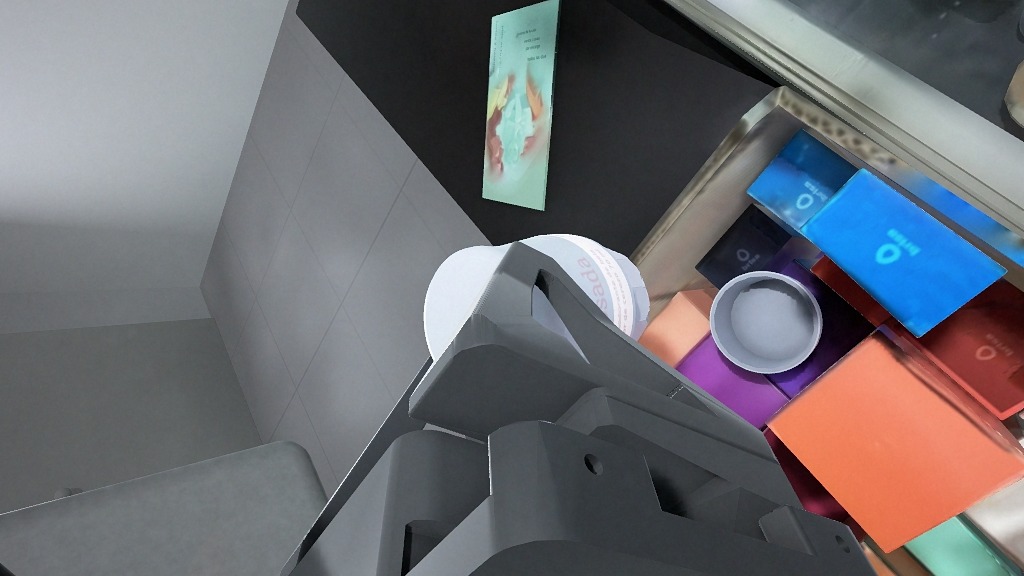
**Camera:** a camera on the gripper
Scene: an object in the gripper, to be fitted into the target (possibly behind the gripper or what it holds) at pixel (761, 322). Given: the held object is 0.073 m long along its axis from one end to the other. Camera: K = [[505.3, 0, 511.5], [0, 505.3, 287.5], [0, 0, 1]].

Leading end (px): (596, 303)
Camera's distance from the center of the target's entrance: 29.4 cm
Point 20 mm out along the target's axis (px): (749, 325)
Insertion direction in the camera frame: [0.66, -0.04, 0.75]
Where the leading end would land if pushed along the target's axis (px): (697, 291)
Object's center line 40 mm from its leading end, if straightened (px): (534, 310)

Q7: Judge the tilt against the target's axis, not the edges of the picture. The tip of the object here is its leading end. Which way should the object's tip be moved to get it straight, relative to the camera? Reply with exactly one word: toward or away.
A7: toward

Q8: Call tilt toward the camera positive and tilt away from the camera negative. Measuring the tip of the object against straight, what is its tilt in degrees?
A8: -1.8°

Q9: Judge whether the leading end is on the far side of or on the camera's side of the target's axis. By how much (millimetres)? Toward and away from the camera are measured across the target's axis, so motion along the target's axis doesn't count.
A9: Far side, 29 mm

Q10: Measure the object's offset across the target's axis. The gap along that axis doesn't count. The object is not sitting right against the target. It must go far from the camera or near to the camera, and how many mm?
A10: Near to the camera, by 29 mm.
